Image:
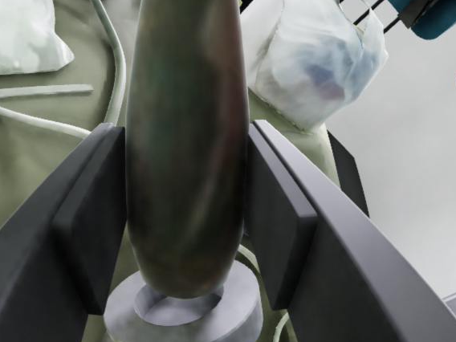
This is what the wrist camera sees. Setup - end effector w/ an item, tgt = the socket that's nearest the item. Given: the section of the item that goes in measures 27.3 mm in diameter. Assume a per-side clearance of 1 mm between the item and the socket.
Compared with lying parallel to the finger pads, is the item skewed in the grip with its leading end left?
Yes
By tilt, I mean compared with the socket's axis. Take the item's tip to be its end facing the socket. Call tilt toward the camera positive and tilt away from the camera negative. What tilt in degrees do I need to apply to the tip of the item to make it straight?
+6°
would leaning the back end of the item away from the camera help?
yes
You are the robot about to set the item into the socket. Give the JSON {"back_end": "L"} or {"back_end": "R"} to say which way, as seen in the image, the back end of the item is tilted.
{"back_end": "R"}
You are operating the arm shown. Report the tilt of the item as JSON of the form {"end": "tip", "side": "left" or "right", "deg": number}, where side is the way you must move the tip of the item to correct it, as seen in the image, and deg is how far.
{"end": "tip", "side": "right", "deg": 13}
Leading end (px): (184, 287)
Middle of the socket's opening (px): (178, 294)
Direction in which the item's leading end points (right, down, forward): [-0.03, 0.99, 0.14]
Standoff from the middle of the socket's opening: 3 mm
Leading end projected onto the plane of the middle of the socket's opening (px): (185, 293)
